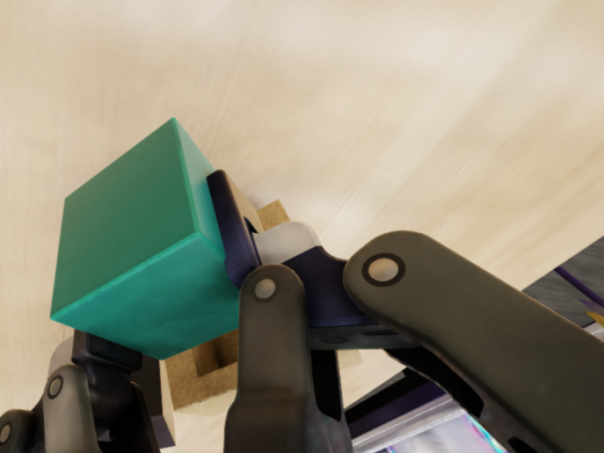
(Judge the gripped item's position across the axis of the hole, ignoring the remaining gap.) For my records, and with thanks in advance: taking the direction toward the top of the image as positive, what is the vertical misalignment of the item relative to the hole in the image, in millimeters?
-1 mm

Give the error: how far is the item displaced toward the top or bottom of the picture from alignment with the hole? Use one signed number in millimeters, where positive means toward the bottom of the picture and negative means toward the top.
+1 mm

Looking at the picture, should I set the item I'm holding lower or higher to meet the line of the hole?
higher

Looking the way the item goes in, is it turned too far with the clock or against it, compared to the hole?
With it

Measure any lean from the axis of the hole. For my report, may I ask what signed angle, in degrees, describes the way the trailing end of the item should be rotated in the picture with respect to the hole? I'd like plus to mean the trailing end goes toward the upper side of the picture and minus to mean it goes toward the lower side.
-3°

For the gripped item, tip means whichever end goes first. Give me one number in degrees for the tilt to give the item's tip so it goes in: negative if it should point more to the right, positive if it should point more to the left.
+5°

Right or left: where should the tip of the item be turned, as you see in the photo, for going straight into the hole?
left

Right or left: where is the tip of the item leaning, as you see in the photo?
right

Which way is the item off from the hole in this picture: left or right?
right

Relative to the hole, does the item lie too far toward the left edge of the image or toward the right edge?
It lies too far toward the right edge.

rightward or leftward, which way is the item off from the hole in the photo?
rightward
